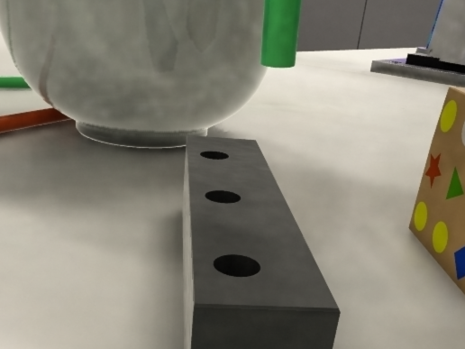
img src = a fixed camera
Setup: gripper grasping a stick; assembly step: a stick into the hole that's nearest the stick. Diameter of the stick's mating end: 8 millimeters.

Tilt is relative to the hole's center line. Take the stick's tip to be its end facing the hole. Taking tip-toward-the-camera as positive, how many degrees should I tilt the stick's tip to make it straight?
5 degrees
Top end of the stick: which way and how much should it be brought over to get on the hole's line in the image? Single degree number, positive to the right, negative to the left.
3°
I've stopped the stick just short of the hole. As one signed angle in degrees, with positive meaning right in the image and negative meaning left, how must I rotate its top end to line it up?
3°
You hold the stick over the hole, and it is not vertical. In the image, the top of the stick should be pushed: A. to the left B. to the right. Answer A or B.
B
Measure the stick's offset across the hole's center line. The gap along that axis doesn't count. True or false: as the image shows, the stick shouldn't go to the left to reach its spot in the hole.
False
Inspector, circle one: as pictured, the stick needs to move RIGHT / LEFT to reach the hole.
Left
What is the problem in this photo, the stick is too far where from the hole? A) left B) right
B
